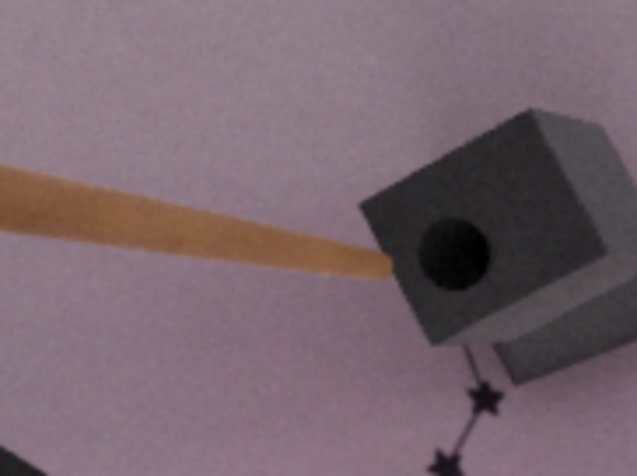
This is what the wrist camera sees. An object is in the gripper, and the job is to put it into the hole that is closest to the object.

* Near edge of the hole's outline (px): (489, 255)
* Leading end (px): (382, 267)
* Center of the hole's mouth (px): (453, 254)
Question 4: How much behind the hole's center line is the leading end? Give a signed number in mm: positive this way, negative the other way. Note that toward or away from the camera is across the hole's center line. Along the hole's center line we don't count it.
6
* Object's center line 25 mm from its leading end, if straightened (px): (319, 265)
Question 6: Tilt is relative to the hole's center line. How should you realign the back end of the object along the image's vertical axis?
Tilt it down
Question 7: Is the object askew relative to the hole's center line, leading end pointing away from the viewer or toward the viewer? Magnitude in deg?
1.2° toward
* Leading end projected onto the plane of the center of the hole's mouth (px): (411, 267)
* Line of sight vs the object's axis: 20.2°
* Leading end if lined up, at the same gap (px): (425, 253)
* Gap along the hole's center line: 13 mm
